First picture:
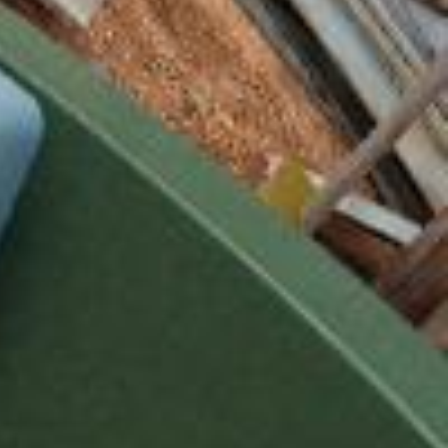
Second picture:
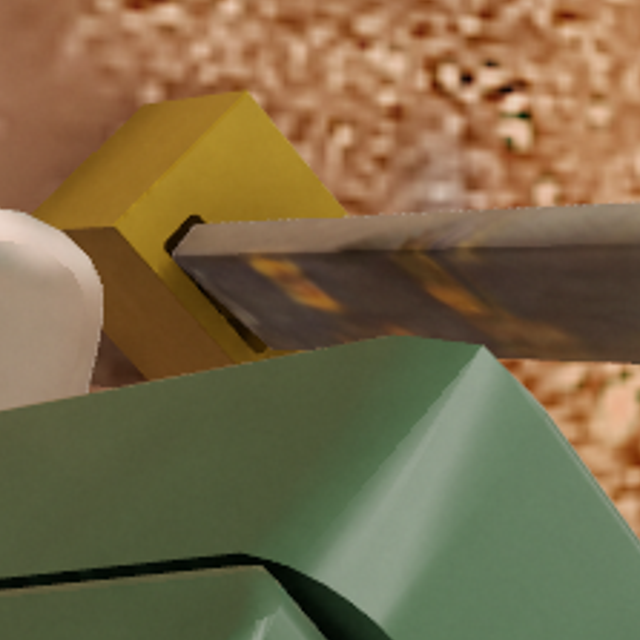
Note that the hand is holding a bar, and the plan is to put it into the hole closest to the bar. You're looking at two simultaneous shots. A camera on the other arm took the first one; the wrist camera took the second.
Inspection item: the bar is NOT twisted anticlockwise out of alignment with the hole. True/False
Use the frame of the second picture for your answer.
False
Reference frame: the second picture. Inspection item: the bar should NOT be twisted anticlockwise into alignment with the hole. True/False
True
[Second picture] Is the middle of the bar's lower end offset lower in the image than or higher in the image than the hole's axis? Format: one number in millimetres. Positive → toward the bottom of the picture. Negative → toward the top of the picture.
0
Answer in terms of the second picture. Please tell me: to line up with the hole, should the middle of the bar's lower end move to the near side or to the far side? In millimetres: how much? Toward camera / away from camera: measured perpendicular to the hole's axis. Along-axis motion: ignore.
Near side, 1 mm
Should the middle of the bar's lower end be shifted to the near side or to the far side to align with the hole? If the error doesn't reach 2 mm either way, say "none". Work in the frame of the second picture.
none
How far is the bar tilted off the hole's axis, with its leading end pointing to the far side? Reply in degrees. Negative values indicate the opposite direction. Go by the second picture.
+1
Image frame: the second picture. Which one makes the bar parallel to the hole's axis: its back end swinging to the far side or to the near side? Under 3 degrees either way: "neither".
neither
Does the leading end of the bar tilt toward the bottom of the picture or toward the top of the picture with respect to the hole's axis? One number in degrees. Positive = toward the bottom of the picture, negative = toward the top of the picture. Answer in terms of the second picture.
0
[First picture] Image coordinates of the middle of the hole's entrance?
(301, 225)
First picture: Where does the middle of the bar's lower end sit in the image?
(303, 222)
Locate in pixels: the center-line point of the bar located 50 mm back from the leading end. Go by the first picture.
(381, 140)
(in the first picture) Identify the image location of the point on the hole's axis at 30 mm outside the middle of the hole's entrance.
(346, 176)
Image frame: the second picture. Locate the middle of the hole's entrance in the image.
(227, 284)
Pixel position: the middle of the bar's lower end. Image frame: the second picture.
(237, 287)
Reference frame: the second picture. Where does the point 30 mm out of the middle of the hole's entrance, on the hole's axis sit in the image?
(350, 283)
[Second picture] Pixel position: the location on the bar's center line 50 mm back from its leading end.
(448, 286)
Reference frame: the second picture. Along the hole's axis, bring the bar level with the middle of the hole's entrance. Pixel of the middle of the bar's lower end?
(230, 287)
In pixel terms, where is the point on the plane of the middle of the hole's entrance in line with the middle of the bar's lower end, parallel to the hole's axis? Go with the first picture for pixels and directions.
(301, 224)
